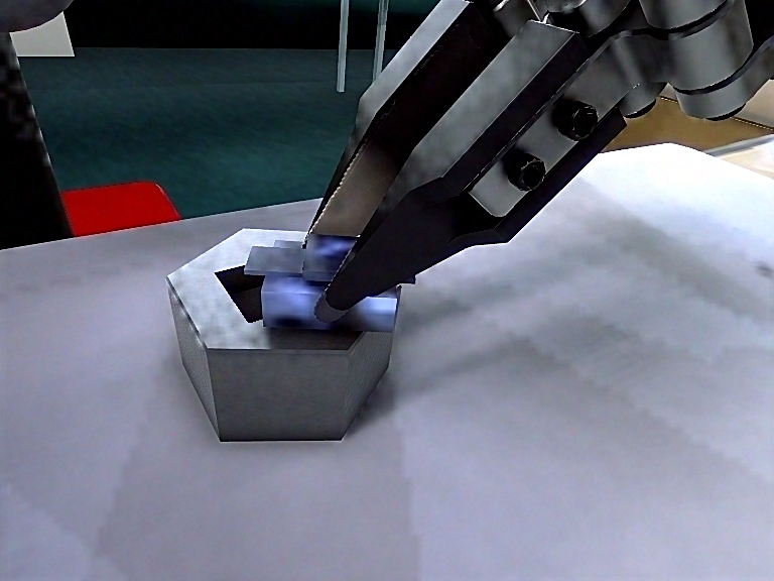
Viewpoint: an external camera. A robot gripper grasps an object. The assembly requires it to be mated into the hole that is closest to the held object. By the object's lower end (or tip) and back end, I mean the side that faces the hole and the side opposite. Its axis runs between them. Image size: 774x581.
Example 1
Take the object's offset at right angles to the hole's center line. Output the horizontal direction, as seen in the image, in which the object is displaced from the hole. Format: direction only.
right

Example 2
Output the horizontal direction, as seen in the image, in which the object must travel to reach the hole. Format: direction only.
left

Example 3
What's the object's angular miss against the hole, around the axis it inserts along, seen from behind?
33 degrees clockwise

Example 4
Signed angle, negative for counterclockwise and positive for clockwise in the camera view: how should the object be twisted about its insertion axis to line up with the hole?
-33°

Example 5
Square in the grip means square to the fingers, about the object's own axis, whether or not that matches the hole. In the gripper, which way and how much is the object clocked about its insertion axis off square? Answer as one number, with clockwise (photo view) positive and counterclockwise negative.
17°

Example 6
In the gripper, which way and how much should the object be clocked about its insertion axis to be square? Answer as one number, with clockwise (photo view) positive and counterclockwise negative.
-17°

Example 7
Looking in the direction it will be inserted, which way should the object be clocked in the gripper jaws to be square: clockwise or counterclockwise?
Counterclockwise

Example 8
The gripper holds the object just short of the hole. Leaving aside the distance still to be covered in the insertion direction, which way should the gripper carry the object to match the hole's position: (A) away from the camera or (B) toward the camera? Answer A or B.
A

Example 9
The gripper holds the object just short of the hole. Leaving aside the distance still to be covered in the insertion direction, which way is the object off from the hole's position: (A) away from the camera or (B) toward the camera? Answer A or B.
B

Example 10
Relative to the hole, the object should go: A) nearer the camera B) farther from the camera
B
